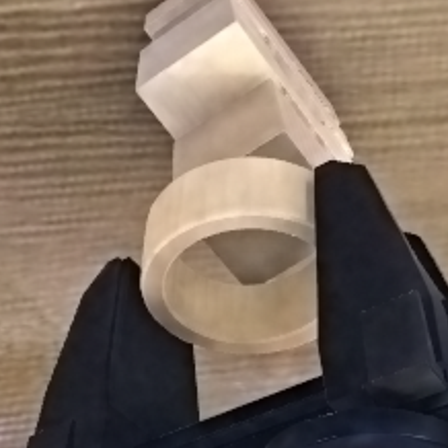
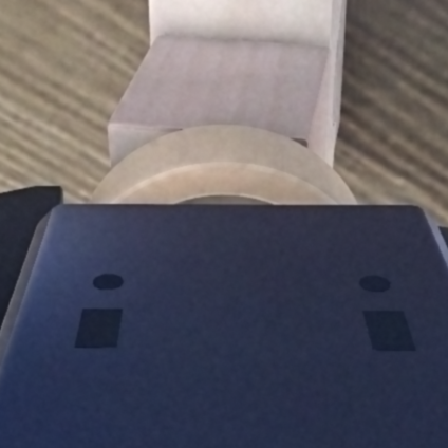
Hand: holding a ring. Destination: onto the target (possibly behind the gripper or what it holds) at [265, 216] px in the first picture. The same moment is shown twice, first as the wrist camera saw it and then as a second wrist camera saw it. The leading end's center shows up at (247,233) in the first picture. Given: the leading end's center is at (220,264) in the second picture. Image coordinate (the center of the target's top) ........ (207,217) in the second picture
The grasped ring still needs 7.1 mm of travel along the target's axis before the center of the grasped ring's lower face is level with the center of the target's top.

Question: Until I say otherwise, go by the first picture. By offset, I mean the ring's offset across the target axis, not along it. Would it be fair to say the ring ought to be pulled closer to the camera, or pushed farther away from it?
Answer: pushed
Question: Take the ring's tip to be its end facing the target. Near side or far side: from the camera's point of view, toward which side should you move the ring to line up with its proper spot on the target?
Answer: Far side
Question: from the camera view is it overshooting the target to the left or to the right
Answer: to the left
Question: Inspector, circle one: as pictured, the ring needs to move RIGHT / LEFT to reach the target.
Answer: Right
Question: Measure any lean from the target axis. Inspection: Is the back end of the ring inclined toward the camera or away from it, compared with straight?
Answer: The back end is inclined 15° away from the camera.
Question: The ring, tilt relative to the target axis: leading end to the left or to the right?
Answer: right
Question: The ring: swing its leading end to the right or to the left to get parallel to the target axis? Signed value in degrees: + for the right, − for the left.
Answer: -5
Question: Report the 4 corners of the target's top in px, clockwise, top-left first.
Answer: (169,203), (285,128), (360,228), (248,296)
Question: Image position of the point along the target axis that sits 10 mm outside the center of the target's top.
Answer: (270,241)
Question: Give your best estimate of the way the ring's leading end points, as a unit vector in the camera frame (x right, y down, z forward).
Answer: [0.02, -0.61, 0.79]
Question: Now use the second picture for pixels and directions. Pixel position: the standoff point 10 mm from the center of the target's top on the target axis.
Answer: (192,257)
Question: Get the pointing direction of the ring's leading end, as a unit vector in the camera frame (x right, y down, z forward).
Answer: [0.03, -0.42, 0.91]
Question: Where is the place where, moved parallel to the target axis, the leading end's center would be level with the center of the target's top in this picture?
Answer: (229,235)
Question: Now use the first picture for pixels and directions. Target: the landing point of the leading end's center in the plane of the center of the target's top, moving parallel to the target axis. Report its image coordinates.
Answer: (245,215)
